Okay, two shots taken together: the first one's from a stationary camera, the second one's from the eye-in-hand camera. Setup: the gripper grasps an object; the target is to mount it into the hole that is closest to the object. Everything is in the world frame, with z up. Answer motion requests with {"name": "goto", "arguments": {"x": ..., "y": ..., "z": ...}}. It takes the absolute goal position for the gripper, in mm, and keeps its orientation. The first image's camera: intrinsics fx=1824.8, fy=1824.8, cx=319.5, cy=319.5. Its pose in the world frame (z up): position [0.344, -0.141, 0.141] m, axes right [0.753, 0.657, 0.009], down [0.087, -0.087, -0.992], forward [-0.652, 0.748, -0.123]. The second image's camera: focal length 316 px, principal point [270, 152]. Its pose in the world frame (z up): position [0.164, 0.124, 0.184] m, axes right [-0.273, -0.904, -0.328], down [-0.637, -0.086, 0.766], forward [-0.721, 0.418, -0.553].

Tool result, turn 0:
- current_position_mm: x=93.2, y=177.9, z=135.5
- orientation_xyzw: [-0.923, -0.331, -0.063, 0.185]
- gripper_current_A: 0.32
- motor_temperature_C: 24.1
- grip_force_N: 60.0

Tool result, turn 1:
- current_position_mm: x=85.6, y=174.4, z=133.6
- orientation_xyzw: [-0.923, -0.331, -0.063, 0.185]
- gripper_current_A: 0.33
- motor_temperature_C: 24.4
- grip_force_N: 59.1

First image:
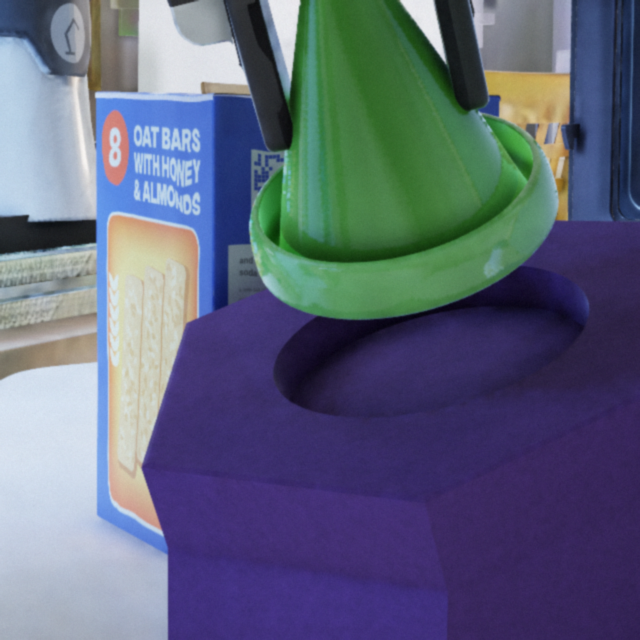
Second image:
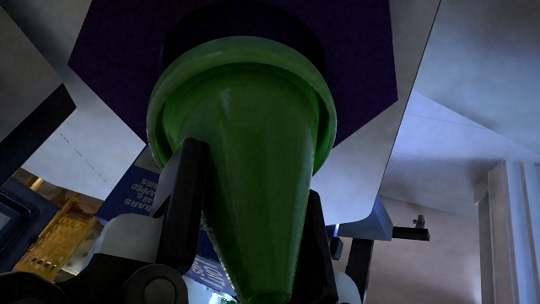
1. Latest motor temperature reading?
24.4 C
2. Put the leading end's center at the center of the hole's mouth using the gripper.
{"name": "goto", "arguments": {"x": 84.2, "y": 184.9, "z": 108.4}}
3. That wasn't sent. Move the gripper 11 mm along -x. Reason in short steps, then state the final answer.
Now at x=85.6, y=174.4, z=133.6
Move by x=-11.0, y=0.0, z=0.0
x: 85.6 - 11.0 = 74.6
y: 174.4 + 0.0 = 174.4
z: 133.6 + 0.0 = 133.6
Answer: {"name": "goto", "arguments": {"x": 74.6, "y": 174.4, "z": 133.6}}
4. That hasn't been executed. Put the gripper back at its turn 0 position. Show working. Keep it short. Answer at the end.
Now at x=85.6, y=174.4, z=133.6
Move by x=7.6, y=3.5, z=1.9
x: 85.6 + 7.6 = 93.2
y: 174.4 + 3.5 = 177.9
z: 133.6 + 1.9 = 135.5
Answer: {"name": "goto", "arguments": {"x": 93.2, "y": 177.9, "z": 135.5}}
